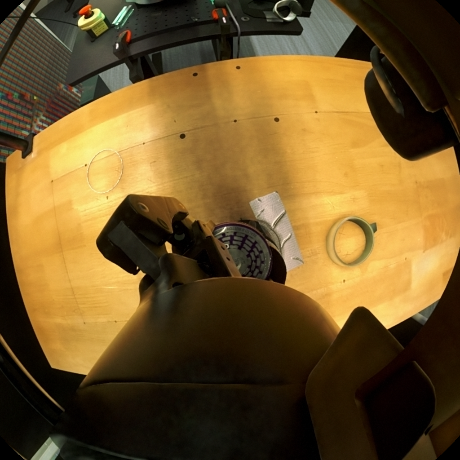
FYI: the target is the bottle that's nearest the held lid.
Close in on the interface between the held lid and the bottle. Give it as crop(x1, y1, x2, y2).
crop(160, 150, 350, 340)
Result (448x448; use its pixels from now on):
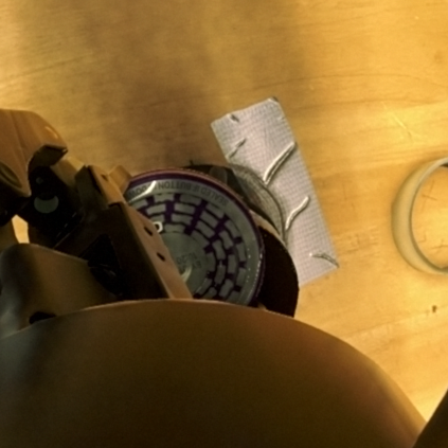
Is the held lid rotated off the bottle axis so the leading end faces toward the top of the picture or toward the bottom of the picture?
up
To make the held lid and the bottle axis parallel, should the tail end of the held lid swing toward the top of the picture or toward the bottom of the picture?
up
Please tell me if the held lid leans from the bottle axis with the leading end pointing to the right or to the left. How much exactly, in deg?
left, 2 deg
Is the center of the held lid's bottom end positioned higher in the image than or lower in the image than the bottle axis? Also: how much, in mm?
higher, 19.1 mm
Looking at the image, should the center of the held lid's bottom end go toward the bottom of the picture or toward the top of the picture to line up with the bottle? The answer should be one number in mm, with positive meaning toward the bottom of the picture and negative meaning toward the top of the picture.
19.1
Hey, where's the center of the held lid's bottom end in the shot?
(170, 260)
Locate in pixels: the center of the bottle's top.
(225, 300)
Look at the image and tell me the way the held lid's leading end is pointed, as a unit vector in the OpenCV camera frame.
[-0.02, -0.15, 0.99]
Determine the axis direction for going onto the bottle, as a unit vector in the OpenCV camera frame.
[0.01, -0.05, 1.00]
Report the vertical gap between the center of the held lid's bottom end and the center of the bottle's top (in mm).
13.8 mm
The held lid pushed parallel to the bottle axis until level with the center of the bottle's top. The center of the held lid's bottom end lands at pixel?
(171, 253)
